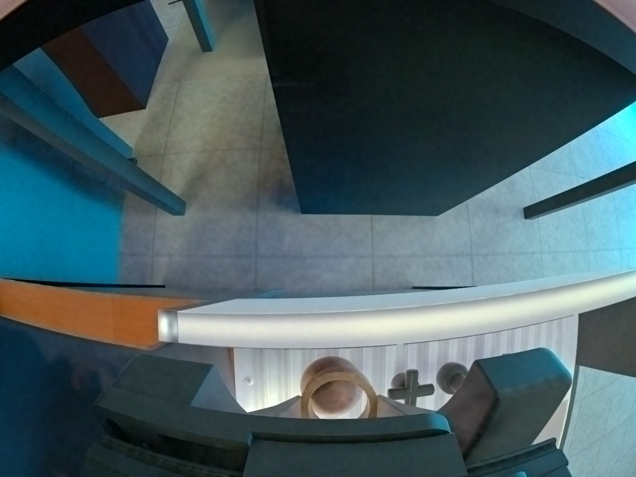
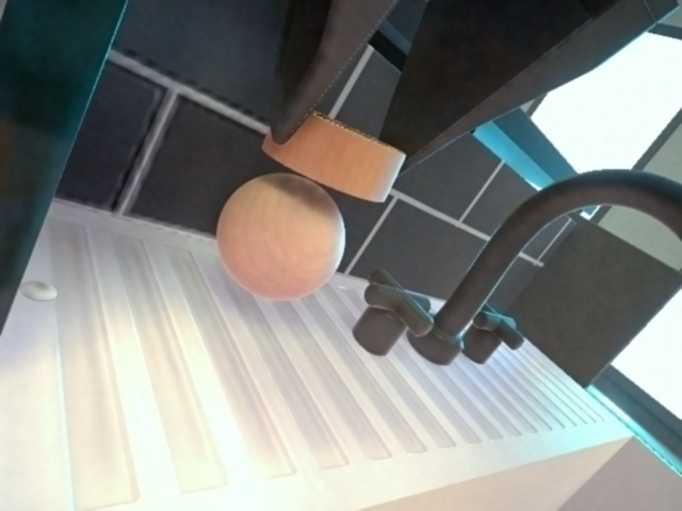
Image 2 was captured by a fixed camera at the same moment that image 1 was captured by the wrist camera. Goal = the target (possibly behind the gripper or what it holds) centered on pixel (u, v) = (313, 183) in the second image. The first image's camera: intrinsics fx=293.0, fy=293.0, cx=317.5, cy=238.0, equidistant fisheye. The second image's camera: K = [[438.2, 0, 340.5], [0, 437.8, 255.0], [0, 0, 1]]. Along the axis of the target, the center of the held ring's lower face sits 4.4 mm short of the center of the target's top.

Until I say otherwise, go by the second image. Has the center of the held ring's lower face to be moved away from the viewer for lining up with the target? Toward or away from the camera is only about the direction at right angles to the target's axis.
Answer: No
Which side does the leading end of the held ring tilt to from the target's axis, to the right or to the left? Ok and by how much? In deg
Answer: 8° right
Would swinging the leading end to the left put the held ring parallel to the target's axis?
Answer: Yes
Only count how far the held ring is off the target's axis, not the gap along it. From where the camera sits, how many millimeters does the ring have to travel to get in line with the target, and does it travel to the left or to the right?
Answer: 1.3 mm, to the left
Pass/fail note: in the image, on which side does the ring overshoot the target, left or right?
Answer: Right
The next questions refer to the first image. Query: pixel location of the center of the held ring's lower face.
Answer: (338,399)
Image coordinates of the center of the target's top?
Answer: (334,397)
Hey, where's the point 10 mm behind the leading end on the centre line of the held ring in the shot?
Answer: (339,405)
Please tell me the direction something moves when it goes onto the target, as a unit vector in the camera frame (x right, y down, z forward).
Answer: [-0.04, 0.15, 0.99]
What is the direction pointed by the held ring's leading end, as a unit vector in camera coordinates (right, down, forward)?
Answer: [0.06, 0.24, 0.97]
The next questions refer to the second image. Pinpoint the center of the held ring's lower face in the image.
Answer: (324,173)
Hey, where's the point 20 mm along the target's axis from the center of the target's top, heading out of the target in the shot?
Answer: (347,126)
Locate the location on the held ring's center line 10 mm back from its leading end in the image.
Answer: (337,143)
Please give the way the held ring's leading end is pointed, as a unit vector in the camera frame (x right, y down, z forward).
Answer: [-0.40, 0.87, 0.29]
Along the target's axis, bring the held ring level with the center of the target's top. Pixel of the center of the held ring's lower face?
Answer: (317,185)
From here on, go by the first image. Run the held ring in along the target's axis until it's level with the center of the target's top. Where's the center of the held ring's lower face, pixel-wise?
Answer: (338,397)
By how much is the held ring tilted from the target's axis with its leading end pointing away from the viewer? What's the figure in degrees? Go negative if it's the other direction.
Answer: 6
